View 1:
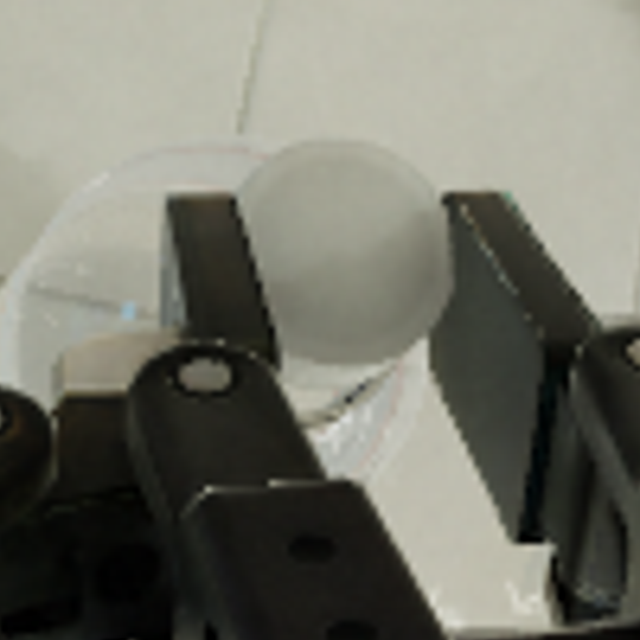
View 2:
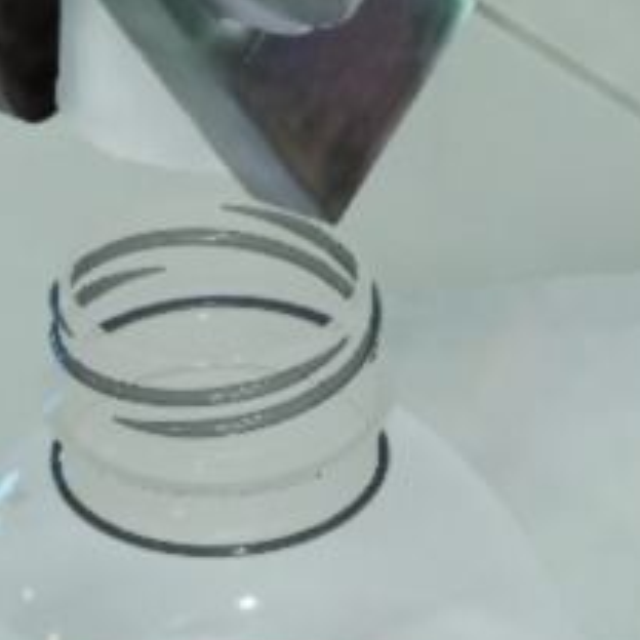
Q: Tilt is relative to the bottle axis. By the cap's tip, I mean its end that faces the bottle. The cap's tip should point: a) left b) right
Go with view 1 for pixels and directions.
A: a

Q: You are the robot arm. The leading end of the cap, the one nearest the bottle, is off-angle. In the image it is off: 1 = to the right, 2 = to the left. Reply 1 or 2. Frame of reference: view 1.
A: 1

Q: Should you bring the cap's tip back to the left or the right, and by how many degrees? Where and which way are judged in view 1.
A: The left, 3°

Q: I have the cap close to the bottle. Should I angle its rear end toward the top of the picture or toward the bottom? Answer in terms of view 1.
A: Bottom

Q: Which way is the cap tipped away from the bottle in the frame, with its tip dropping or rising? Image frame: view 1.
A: dropping

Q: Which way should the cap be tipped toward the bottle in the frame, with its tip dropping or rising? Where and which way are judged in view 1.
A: rising

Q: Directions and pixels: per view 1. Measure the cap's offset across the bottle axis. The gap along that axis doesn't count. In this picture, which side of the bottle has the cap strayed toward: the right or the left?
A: It has strayed toward the left.

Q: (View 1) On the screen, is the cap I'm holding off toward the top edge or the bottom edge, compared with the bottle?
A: top

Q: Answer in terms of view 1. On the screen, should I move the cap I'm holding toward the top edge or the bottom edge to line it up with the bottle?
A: bottom

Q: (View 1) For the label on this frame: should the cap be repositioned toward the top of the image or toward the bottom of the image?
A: Bottom
